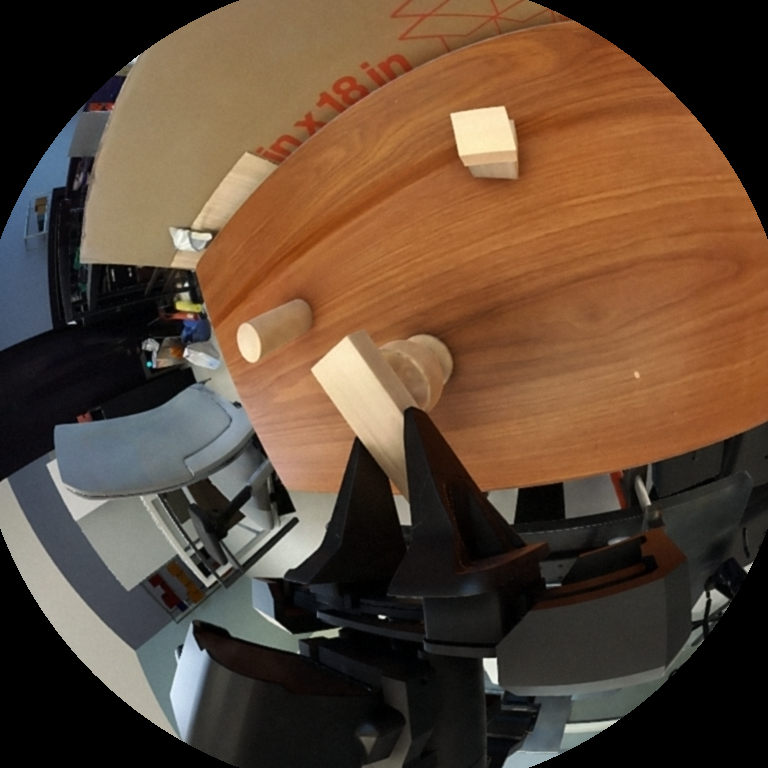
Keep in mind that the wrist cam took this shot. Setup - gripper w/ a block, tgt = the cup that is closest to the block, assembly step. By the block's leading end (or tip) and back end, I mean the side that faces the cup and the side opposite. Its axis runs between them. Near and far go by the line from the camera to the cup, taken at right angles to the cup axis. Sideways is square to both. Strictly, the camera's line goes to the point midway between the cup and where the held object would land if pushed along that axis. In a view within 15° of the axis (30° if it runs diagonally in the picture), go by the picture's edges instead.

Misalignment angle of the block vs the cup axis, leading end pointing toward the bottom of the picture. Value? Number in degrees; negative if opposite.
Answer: -1
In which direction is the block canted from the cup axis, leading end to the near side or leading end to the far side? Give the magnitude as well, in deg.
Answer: 1° to the near side
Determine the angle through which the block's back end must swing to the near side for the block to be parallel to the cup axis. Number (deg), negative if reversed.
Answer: 1
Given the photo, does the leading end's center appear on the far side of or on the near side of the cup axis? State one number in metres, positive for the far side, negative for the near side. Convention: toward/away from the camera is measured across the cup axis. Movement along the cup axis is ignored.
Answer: -0.0040
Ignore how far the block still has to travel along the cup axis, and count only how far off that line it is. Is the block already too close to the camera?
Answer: Yes
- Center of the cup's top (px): (390, 390)
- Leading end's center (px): (398, 421)
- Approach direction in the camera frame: [0.46, -0.34, 0.82]
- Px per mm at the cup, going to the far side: 1.5
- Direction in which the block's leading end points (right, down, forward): [0.46, -0.36, 0.81]
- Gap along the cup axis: 0.0186 m
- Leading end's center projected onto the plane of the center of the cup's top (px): (413, 405)
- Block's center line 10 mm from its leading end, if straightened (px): (389, 430)
